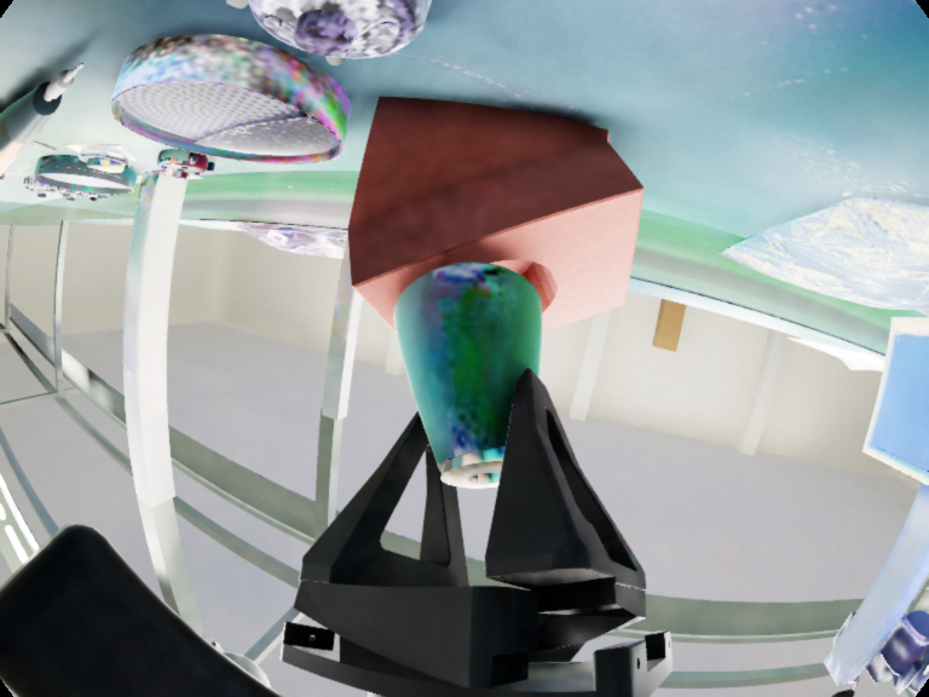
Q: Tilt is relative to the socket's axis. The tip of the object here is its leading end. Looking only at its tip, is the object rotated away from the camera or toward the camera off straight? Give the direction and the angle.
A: Away from the camera, 9°

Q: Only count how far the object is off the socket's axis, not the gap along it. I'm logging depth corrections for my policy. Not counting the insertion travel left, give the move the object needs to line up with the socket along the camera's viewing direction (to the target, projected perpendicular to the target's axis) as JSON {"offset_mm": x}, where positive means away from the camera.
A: {"offset_mm": 15.7}

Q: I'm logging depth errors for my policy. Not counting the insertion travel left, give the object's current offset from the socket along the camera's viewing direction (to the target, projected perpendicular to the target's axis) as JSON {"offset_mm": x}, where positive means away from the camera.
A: {"offset_mm": -15.7}

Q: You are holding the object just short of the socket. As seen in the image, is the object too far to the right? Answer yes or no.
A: No

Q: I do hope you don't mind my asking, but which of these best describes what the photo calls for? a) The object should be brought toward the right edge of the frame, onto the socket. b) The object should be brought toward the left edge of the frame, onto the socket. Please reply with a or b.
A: a

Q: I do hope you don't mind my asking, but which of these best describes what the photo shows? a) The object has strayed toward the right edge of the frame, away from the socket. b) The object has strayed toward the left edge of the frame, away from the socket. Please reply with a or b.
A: b

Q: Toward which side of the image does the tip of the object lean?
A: Right

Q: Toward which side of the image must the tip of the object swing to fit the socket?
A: Left
